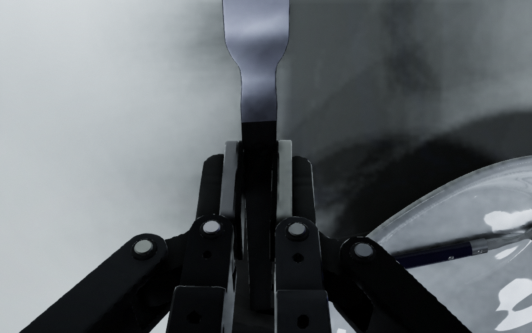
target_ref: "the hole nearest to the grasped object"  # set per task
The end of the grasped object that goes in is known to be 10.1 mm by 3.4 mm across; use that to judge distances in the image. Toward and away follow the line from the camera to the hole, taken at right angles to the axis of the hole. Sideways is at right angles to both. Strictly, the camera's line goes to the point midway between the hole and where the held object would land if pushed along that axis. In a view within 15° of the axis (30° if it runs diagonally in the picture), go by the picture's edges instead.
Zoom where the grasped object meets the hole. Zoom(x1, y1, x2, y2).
zoom(200, 230, 300, 330)
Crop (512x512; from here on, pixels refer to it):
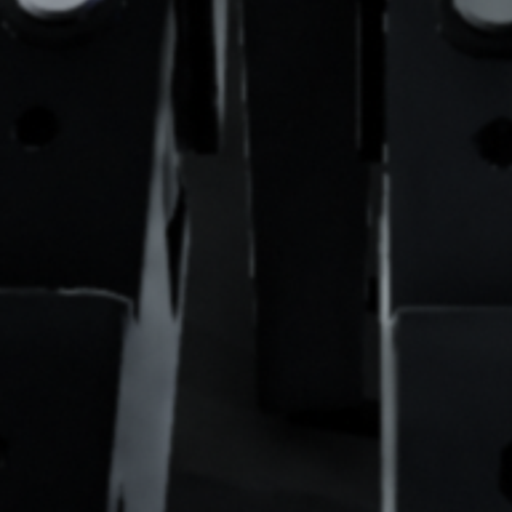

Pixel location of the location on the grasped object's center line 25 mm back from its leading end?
(308, 250)

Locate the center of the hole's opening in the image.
(342, 413)

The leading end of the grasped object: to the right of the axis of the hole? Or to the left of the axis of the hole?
Left

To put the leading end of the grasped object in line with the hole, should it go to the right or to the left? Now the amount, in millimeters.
3.1 mm right

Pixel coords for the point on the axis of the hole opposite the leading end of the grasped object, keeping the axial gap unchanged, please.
(346, 404)

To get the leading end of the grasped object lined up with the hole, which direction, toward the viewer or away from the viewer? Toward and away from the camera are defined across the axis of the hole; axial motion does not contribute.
Away

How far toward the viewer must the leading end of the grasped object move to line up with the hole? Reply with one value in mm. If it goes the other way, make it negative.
-2.0

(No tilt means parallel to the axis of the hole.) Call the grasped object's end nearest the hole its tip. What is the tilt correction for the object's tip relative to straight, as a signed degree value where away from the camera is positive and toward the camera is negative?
-6.3°

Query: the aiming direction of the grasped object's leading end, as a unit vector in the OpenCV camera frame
[0.00, 0.75, 0.67]

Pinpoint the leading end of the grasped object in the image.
(309, 405)

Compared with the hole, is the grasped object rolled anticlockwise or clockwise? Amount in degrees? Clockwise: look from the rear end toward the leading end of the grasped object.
7.7 degrees anticlockwise

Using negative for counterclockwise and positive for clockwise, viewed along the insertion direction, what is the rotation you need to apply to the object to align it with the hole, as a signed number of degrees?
+7.7°

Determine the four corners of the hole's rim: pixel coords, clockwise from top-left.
(288, 384), (397, 404), (396, 442), (286, 423)

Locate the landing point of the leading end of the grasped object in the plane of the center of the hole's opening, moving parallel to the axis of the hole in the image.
(305, 414)

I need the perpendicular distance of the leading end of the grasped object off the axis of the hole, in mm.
3.7
